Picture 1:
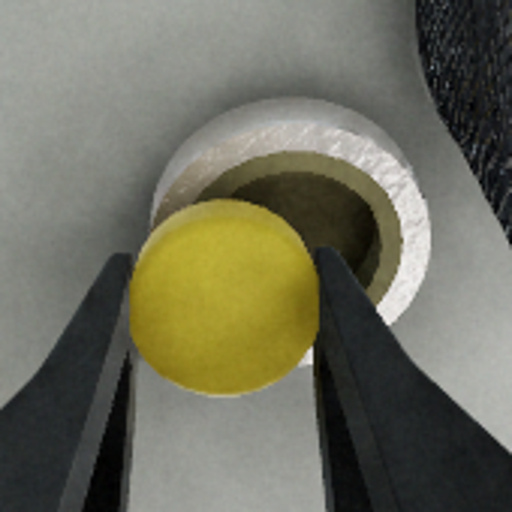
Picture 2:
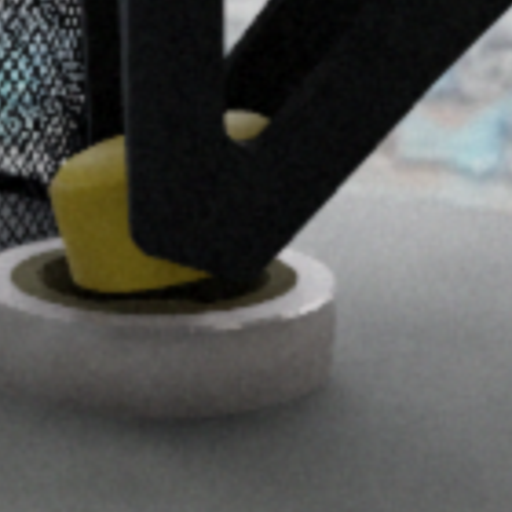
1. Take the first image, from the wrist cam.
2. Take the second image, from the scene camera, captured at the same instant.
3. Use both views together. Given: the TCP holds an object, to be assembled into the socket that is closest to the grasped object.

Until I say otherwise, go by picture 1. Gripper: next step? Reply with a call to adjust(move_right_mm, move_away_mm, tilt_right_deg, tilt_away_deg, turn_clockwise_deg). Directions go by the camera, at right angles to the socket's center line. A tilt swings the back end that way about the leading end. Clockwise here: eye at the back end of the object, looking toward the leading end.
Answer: adjust(11.1, -1.5, -1, 15, 0)
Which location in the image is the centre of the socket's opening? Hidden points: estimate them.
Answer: [290, 254]
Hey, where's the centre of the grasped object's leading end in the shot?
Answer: [223, 287]
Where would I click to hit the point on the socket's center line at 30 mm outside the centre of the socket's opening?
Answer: [305, 361]
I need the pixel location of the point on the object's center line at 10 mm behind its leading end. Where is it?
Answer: [224, 306]
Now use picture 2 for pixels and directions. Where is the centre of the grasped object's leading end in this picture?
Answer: [187, 245]
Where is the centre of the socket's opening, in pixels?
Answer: [153, 273]
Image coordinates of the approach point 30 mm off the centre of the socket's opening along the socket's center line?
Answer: [155, 41]
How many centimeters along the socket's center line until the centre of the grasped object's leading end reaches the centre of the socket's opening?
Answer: 0.64 cm
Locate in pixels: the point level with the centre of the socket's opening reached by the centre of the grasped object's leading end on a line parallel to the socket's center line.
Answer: [186, 296]
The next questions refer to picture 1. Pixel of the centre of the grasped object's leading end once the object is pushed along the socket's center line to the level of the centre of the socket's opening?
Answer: [224, 267]
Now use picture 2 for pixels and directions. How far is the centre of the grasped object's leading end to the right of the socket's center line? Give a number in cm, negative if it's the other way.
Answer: 0.42
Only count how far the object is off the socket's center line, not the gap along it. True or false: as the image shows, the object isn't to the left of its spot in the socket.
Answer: True
